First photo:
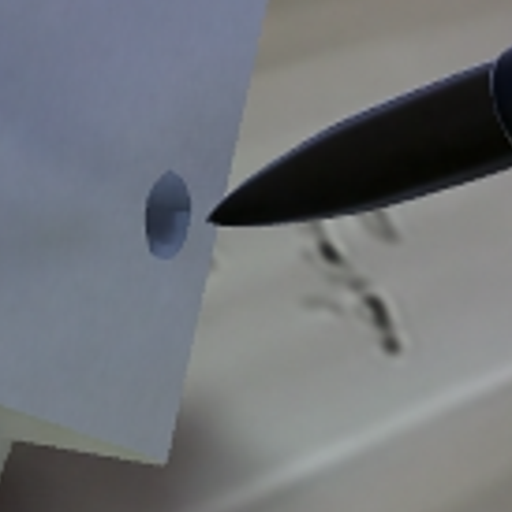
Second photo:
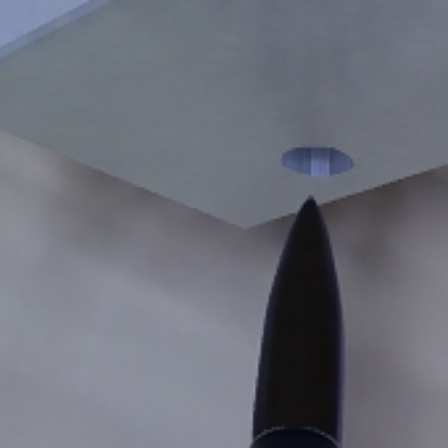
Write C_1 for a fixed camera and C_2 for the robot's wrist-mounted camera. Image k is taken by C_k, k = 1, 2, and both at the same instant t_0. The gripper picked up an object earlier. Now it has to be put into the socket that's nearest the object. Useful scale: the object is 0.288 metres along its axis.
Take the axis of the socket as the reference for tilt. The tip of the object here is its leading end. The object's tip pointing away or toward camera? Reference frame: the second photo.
away
